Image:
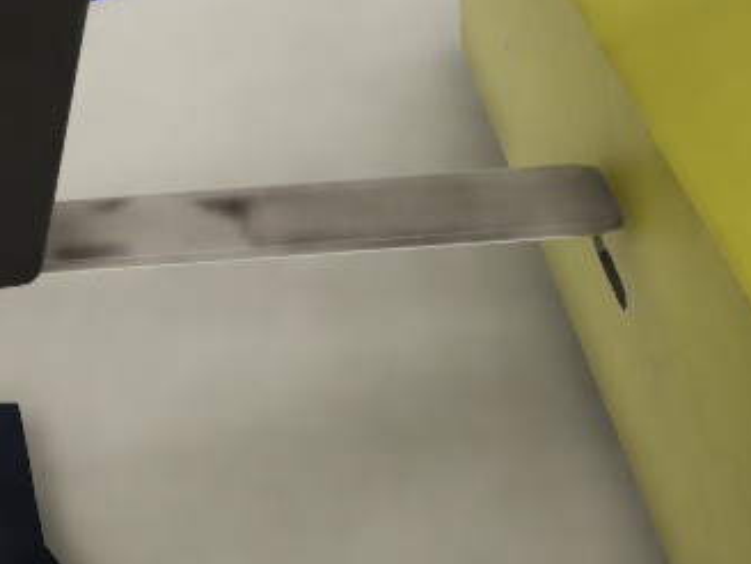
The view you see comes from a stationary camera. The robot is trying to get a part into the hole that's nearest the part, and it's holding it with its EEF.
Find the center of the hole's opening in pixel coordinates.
(608, 265)

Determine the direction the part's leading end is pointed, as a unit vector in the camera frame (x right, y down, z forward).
[1.00, -0.07, -0.04]

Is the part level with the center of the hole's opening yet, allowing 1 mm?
yes

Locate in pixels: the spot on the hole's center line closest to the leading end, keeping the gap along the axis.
(605, 266)

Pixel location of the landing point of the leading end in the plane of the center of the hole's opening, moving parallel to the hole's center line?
(612, 196)

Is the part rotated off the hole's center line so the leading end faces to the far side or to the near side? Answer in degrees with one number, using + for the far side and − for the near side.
3.8

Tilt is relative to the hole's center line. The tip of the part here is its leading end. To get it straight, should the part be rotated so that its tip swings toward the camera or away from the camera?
Toward the camera

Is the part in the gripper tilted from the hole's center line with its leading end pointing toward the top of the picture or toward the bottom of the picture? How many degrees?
4.0° down

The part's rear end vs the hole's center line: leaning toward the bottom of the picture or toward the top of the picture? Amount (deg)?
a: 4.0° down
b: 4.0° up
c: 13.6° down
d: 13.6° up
b

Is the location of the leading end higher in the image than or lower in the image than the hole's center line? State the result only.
higher

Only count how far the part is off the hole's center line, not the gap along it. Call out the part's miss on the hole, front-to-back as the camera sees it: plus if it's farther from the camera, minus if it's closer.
-7.0 mm

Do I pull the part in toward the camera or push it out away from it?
Push it out away from the camera, 7.0 mm.
